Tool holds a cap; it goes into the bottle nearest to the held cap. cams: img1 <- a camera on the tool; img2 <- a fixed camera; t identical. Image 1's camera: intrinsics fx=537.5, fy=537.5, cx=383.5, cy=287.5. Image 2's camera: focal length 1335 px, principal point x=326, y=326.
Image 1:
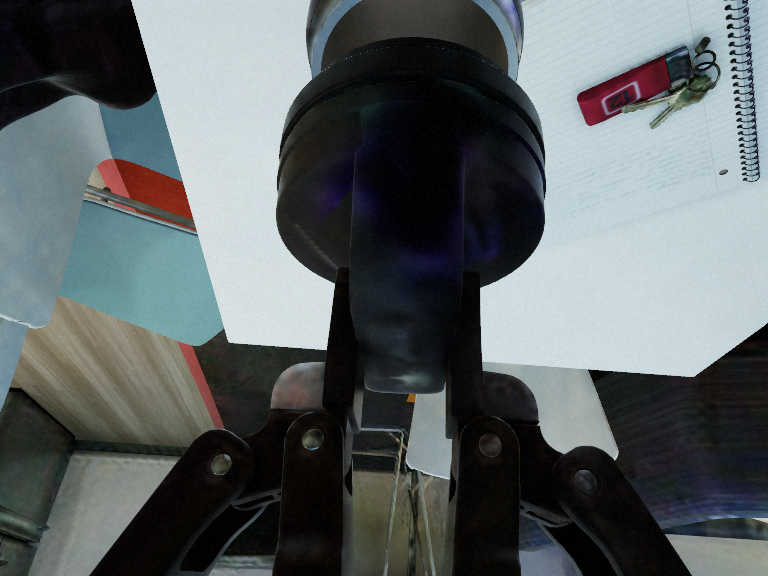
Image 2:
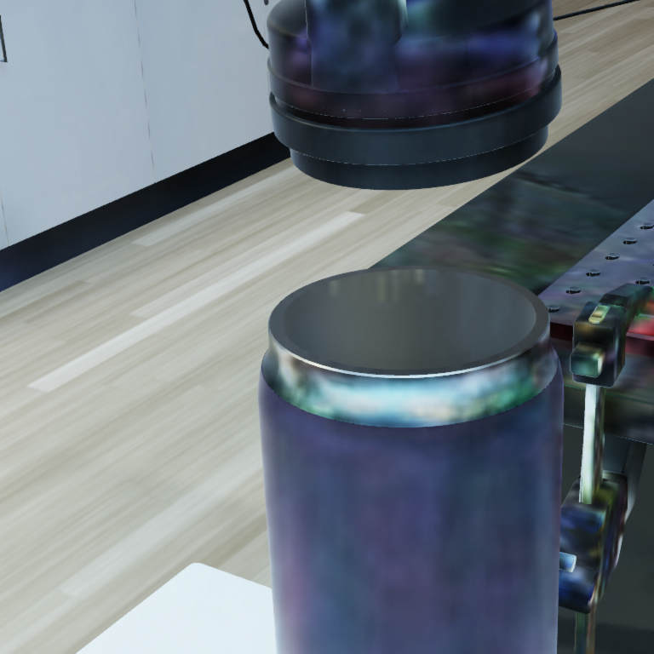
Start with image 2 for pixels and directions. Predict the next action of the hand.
Tilt the cap's tail end 3° right and 5° to the far side, pivoting on its leading end. Move the cap 4 mm left and 12 mm to the near side. Then guide it straight in.
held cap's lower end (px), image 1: x=411, y=136
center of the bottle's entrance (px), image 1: x=413, y=79
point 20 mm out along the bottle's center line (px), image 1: x=414, y=113
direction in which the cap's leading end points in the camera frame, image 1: [0.05, -0.88, 0.48]
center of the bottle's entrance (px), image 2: x=408, y=315
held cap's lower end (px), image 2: x=418, y=139
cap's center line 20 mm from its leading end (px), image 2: x=412, y=68
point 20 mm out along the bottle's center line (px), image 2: x=406, y=247
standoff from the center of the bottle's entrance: 47 mm
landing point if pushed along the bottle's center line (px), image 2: x=421, y=299
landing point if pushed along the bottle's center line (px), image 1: x=411, y=49
